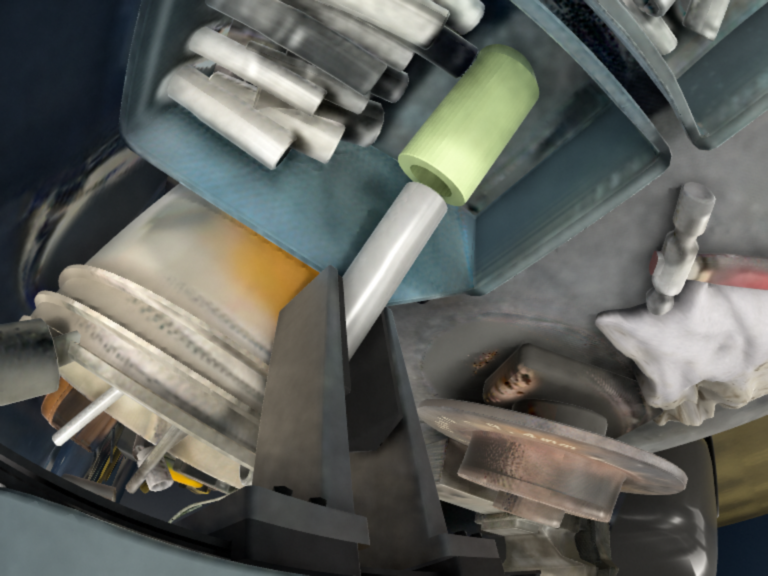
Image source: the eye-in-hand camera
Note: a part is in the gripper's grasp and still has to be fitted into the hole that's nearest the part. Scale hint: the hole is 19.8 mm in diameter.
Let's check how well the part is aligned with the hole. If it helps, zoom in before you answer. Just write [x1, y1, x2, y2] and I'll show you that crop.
[260, 80, 520, 340]
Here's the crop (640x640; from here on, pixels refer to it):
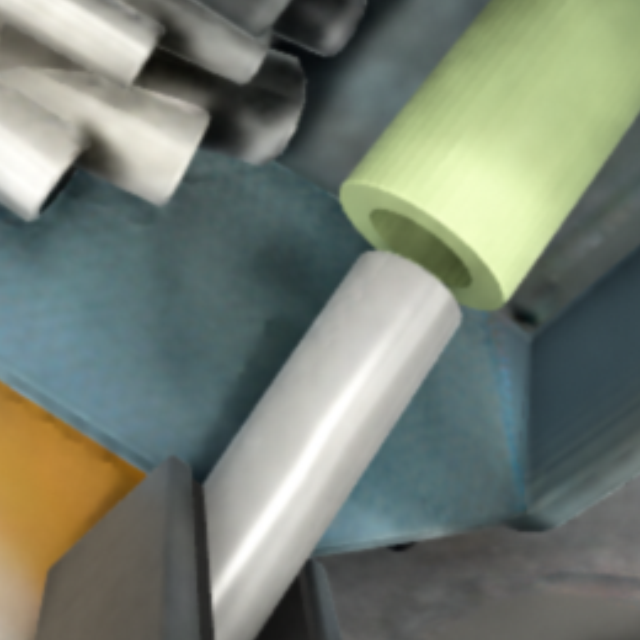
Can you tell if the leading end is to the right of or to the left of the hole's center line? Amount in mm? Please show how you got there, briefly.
Leading end at [412, 285], hole at [420, 248]
Gap along the axis ≈ 6.3 mm
Pushed straight in, it lands at [434, 255]
Its miss has a component of 15.6 px to the right
Scale that way ≈ 6.24 px/mm
Offset = 15.6 / 6.24 = 2.5 mm
Answer: 2.5 mm right
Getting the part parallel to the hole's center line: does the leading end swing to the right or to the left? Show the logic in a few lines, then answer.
Leading end at [412, 285]
50 mm back along its center line: [235, 550]
If it were straight, that would be at [225, 543]
The difference has a component of 12.1 px to the right
At about 6.63 px/mm, that's 12.1 / 6.63 = 1.8 mm
Its back end leans asin(1.8 / 50) = 2° that way, so its leading end points to the left
Answer: right
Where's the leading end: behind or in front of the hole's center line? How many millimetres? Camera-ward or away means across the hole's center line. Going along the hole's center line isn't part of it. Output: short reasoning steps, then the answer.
Leading end at [412, 285], hole at [420, 248]
Gap along the axis ≈ 6.3 mm
Pushed straight in, it lands at [434, 255]
Its miss has a component of 3.2 px toward the viewer
Scale that way ≈ 1.92 px/mm
Offset = 3.2 / 1.92 = 1.7 mm
Answer: 1.7 mm in front
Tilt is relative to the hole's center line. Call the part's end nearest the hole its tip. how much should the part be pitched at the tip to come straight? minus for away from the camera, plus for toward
+6°
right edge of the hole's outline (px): [470, 285]
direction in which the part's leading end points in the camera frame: [0.54, -0.83, 0.13]
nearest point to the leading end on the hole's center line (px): [398, 278]
